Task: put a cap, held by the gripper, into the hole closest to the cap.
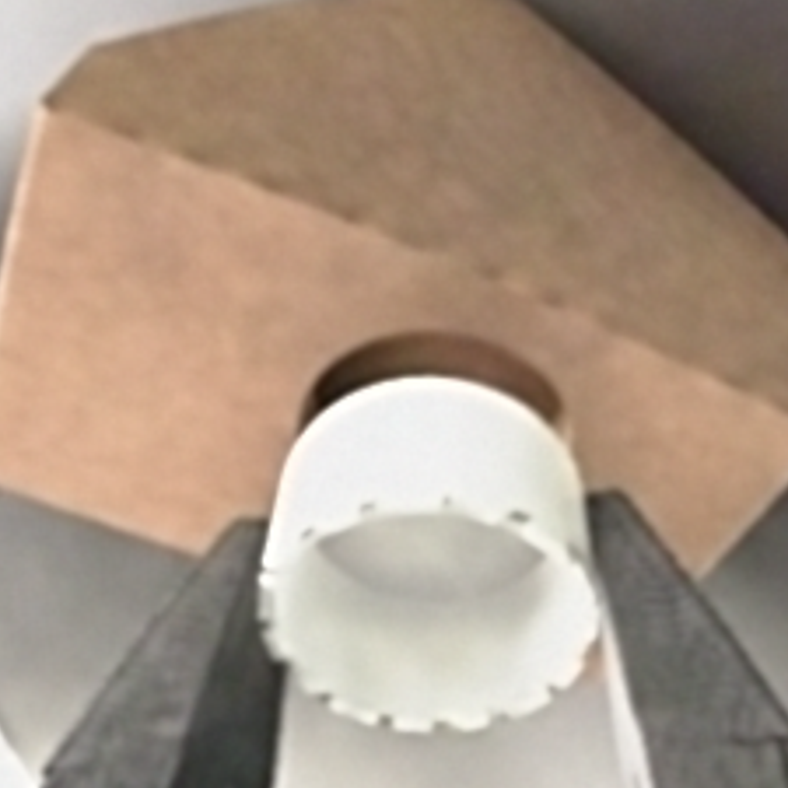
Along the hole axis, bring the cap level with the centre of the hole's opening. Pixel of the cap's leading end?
(439, 417)

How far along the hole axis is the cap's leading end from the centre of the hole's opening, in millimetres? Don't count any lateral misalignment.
13 mm

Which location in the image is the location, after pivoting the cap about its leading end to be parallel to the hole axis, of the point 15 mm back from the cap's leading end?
(426, 608)

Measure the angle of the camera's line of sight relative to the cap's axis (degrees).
40°

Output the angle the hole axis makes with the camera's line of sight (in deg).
41°

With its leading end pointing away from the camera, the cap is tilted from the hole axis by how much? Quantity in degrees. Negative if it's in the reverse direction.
+4

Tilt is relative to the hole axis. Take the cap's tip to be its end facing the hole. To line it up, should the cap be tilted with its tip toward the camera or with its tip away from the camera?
Tilt it 4° with its tip toward the camera.

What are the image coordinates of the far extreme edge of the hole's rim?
(427, 537)

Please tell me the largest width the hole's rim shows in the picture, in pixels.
274 px

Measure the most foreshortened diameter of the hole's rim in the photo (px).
207 px

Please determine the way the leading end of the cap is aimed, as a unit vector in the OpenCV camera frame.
[0.04, -0.65, 0.76]

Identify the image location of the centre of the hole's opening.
(433, 442)

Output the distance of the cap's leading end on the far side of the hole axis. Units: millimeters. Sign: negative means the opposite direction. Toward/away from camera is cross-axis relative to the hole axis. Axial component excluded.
-4

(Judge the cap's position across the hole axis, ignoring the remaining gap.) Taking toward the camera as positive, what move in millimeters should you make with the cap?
-4 mm

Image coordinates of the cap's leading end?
(434, 495)
